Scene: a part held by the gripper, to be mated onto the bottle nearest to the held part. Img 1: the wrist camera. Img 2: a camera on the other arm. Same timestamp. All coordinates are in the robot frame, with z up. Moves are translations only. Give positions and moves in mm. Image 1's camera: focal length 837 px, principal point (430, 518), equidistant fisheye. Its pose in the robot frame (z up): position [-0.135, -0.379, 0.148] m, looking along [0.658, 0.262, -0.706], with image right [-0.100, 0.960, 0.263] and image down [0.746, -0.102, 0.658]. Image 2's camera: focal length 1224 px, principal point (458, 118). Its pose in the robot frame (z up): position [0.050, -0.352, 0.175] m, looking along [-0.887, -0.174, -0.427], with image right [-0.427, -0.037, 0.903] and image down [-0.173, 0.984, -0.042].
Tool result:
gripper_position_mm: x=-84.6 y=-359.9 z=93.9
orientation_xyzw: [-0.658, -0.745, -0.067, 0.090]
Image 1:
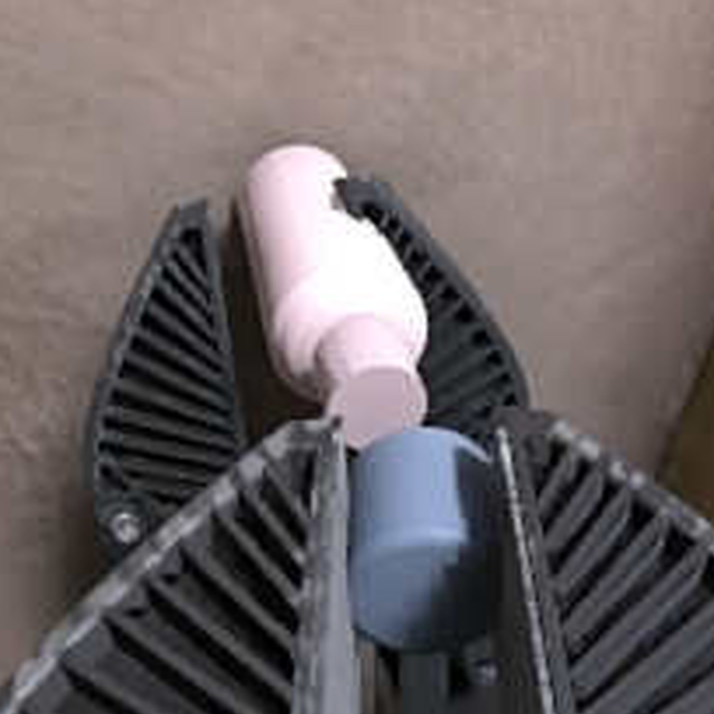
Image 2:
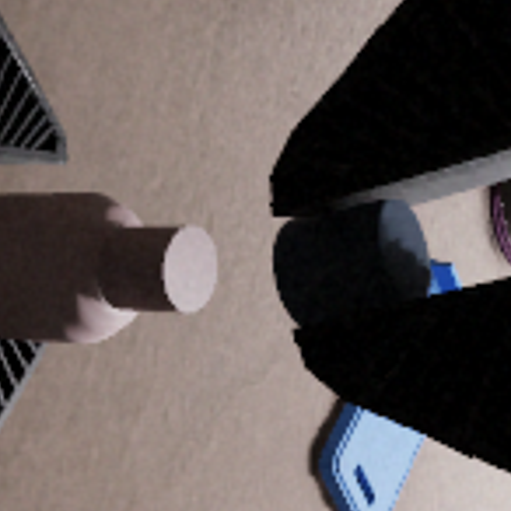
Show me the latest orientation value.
[-0.658, -0.745, -0.067, 0.090]
